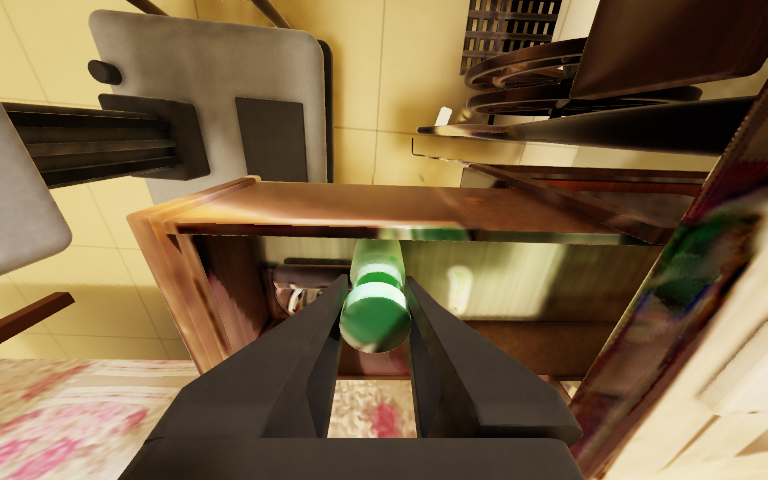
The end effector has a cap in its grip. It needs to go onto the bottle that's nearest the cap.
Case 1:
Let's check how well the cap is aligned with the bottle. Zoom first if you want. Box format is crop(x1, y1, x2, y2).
crop(330, 260, 440, 370)
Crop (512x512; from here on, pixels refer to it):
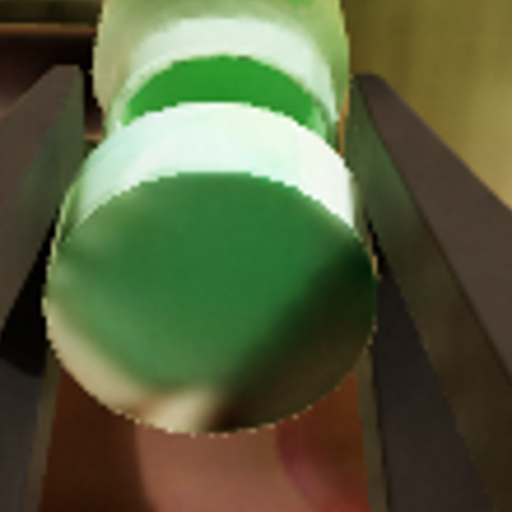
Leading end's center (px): [213, 230]
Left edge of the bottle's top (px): [100, 146]
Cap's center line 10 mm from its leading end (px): [212, 304]
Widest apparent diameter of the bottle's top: 237 px
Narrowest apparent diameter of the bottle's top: 190 px
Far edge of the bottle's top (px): [218, 239]
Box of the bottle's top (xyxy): [101, 47, 338, 238]
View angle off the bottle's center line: 38 degrees
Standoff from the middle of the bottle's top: 10.2 mm
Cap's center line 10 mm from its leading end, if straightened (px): [211, 310]
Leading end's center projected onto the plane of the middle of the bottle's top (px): [214, 162]

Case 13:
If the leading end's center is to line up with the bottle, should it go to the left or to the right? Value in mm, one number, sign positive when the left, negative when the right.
-0.6

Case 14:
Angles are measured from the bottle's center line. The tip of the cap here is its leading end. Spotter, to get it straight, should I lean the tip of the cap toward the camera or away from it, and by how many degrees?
Toward the camera, 4°

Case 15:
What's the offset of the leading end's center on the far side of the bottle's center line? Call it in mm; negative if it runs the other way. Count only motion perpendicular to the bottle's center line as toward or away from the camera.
2.0

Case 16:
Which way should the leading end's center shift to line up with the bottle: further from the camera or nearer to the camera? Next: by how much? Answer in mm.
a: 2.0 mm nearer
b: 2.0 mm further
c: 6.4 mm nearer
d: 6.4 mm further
a
